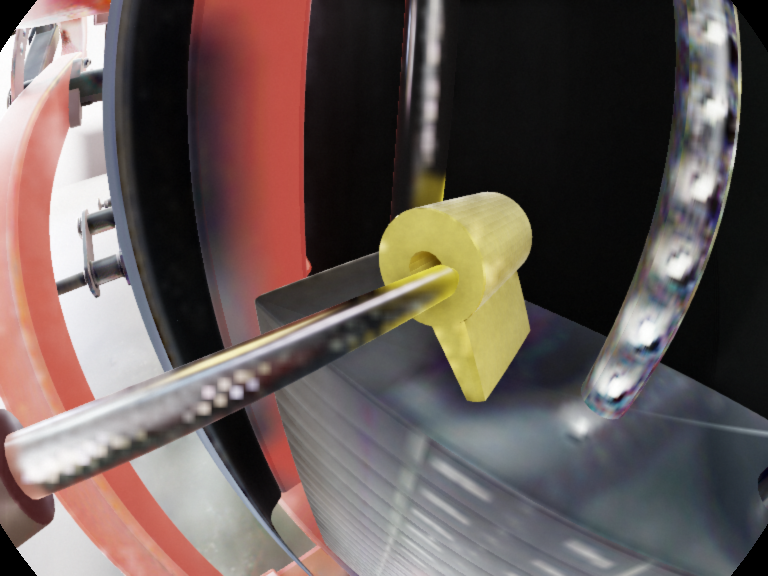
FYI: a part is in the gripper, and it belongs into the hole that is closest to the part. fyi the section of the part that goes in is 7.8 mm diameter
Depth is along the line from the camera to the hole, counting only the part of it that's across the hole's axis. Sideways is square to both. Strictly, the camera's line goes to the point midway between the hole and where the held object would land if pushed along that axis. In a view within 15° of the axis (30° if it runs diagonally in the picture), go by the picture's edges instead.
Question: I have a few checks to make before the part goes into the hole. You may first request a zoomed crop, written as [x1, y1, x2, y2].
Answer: [360, 190, 540, 370]
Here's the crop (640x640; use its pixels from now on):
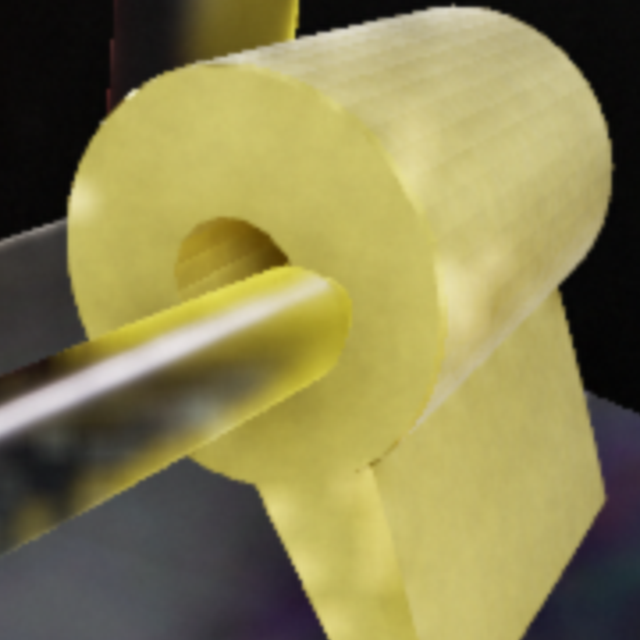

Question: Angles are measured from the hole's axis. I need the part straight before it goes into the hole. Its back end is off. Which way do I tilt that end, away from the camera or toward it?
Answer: Away from the camera.

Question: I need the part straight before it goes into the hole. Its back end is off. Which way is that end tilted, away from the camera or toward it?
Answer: Toward the camera.

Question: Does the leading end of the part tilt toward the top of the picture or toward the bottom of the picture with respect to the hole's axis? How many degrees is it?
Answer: 4° down

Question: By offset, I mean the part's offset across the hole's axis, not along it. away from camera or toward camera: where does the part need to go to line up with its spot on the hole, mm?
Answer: away from camera, 7 mm
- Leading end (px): [328, 307]
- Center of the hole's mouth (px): [235, 287]
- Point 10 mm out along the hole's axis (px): [157, 331]
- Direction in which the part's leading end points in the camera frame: [0.64, -0.26, 0.72]
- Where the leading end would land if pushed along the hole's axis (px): [336, 302]
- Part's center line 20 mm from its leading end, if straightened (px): [162, 416]
